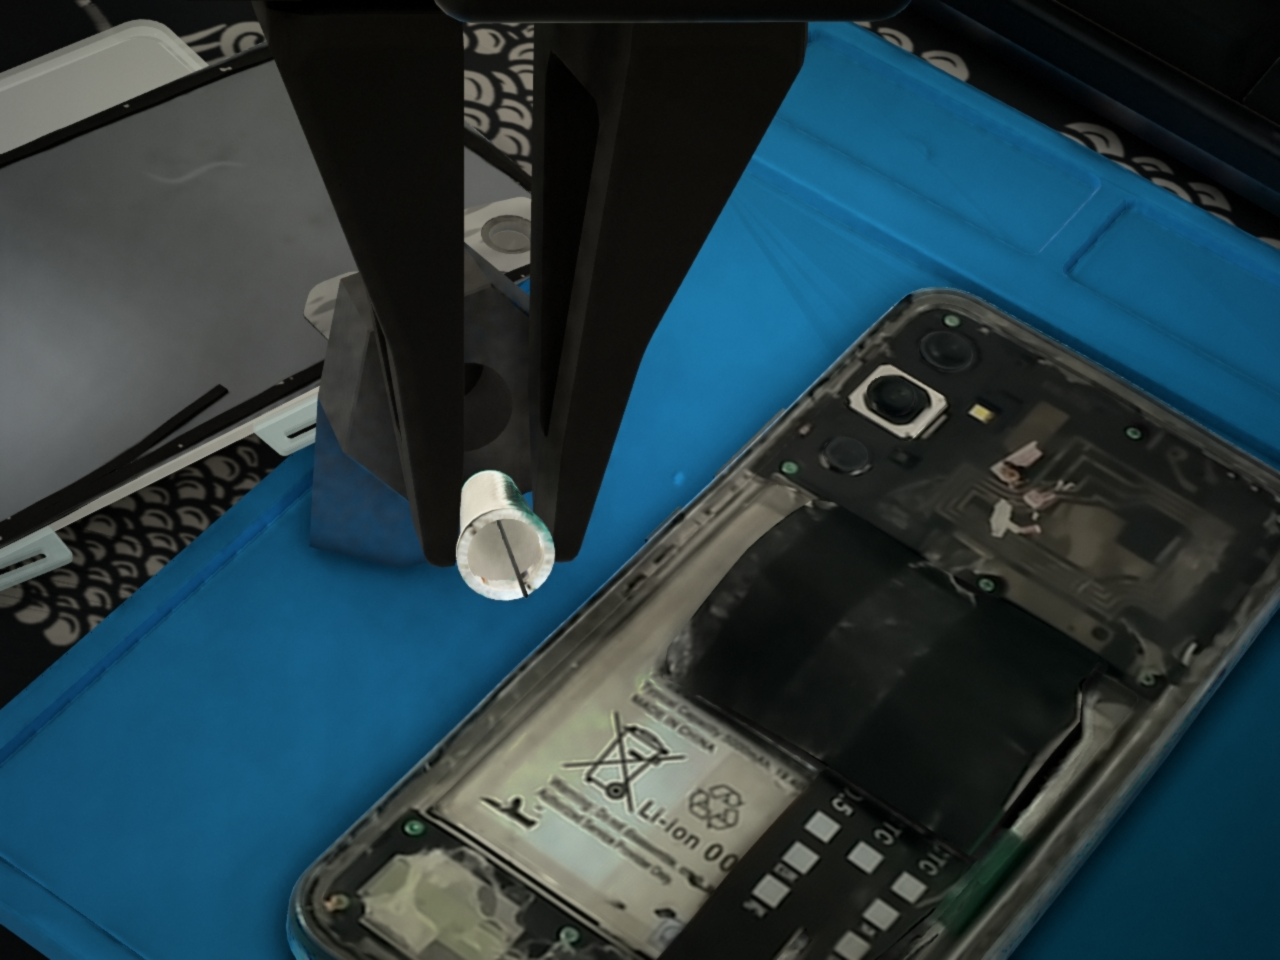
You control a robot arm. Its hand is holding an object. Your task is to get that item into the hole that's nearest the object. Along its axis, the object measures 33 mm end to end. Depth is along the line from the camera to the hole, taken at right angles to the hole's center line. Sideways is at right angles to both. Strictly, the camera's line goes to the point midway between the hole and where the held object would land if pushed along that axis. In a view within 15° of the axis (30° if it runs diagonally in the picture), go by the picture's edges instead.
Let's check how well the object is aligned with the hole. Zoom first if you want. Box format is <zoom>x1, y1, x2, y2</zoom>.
<zoom>290, 220, 700, 630</zoom>
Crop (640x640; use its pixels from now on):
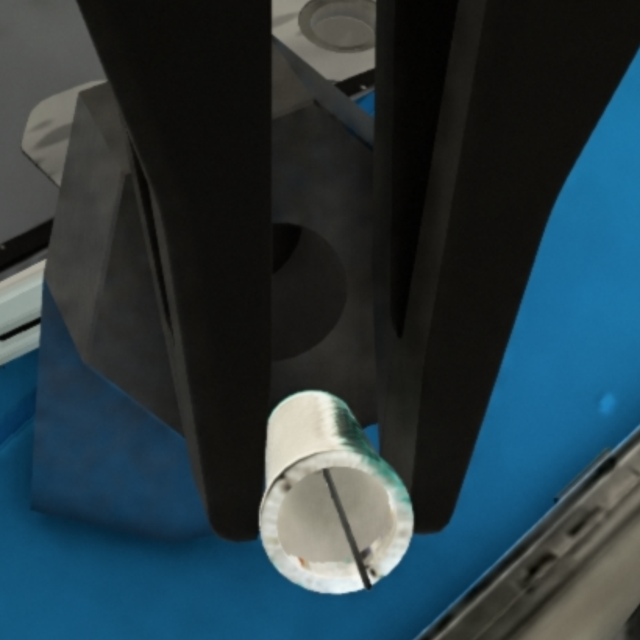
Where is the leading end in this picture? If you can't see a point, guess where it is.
(310, 431)
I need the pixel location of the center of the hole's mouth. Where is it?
(274, 293)
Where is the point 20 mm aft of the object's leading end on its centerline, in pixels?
(336, 516)
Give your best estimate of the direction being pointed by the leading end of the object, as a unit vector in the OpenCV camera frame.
[-0.15, -0.32, 0.93]
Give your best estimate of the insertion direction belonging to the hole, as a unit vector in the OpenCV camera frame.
[-0.24, -0.33, 0.91]
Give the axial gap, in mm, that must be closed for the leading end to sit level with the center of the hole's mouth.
17.7 mm
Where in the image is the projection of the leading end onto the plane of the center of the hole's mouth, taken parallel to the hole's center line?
(270, 361)
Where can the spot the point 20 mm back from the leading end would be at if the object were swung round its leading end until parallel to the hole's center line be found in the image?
(360, 519)
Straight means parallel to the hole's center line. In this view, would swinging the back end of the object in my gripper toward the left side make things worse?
Yes
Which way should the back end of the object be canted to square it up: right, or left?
It should be canted right.
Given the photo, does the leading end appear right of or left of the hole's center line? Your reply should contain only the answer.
Left
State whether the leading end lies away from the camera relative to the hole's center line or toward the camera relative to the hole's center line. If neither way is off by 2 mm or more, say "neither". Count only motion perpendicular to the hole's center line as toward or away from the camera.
Away
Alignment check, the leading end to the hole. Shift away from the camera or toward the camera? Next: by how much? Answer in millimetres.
5.1 mm toward
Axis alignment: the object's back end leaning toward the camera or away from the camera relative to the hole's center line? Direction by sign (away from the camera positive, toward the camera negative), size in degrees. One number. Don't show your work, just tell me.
-3.4
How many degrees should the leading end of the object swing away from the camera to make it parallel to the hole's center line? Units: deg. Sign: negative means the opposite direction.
-3.4
